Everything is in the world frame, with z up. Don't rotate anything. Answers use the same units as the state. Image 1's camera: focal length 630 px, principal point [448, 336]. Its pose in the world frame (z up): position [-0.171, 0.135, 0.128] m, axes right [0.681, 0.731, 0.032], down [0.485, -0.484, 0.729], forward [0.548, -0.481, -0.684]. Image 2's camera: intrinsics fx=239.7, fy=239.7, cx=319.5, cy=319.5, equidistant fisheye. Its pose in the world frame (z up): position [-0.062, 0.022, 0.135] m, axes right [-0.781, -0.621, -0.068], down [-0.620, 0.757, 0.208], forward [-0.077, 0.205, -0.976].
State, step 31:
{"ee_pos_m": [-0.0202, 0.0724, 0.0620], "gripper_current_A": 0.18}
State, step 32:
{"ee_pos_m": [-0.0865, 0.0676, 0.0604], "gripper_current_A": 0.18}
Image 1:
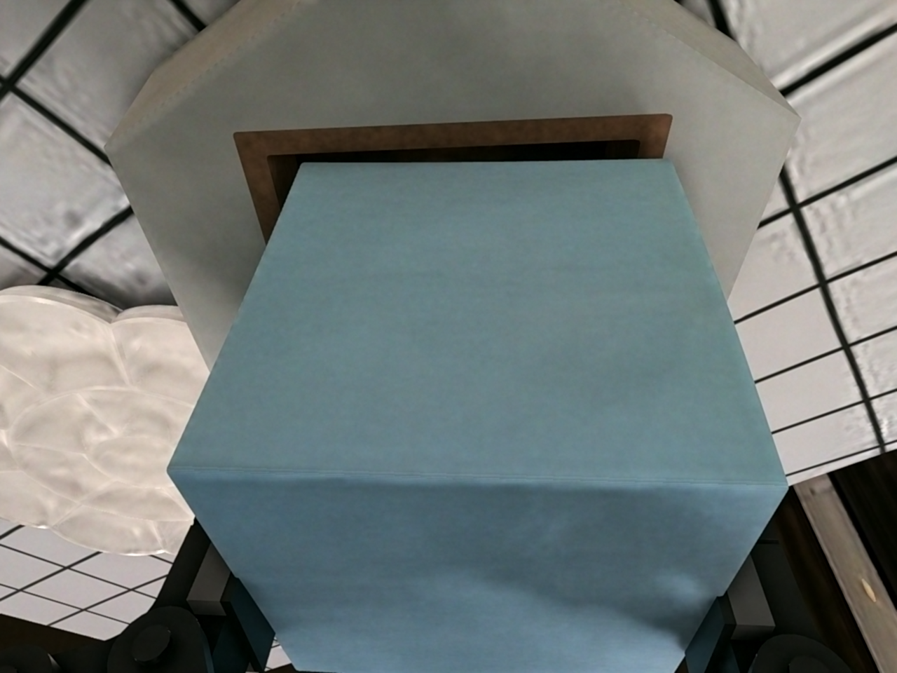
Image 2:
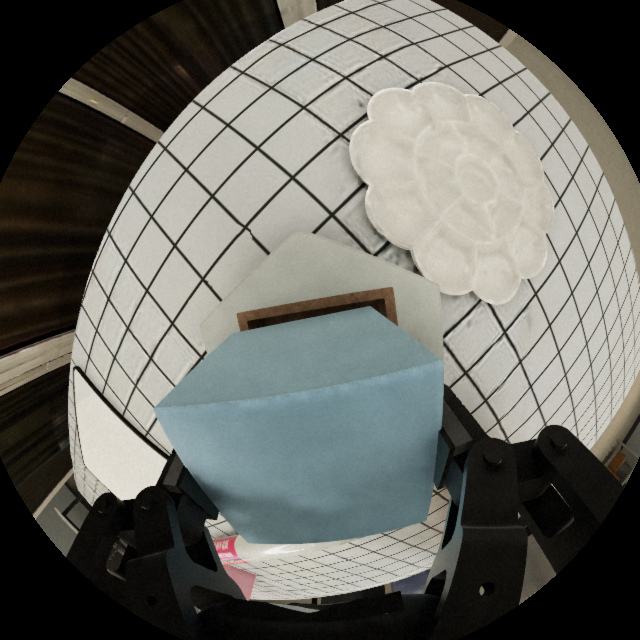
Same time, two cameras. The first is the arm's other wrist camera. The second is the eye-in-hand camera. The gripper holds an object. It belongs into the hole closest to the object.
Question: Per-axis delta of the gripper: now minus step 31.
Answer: [-0.0663, -0.0048, -0.0016]
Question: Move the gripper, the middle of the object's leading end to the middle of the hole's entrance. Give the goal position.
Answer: [-0.0896, 0.0623, 0.0547]
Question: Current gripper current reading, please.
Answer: 0.18 A
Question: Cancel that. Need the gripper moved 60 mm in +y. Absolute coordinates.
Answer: [-0.0865, 0.1276, 0.0604]
